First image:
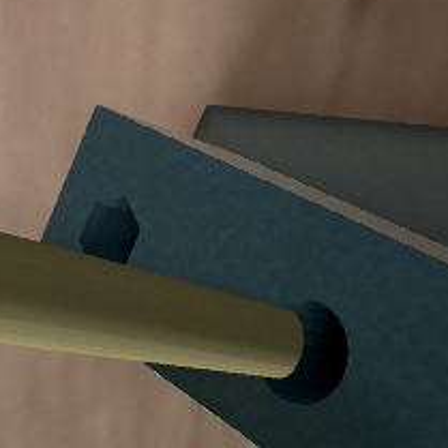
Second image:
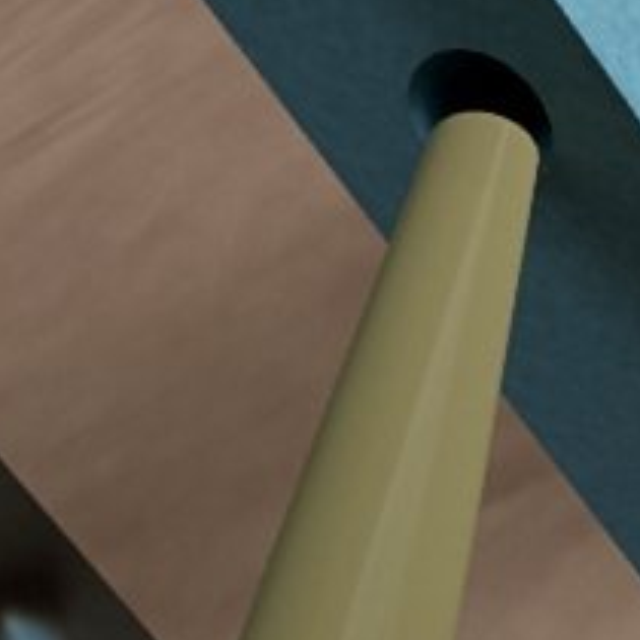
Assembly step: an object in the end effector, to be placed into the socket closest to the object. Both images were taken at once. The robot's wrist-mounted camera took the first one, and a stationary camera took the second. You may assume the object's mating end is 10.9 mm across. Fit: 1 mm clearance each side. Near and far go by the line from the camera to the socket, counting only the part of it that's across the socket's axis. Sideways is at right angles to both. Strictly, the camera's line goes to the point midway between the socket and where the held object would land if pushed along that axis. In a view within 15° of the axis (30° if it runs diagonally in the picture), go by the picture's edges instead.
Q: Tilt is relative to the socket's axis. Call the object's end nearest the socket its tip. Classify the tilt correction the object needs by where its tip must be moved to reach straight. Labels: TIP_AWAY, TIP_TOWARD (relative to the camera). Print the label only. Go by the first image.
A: TIP_AWAY
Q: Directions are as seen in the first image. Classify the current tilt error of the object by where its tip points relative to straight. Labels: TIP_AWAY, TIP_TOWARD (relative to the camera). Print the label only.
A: TIP_TOWARD
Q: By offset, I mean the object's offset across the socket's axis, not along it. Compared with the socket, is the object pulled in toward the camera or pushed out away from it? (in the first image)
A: Pushed out
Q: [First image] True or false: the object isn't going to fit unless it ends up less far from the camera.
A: True
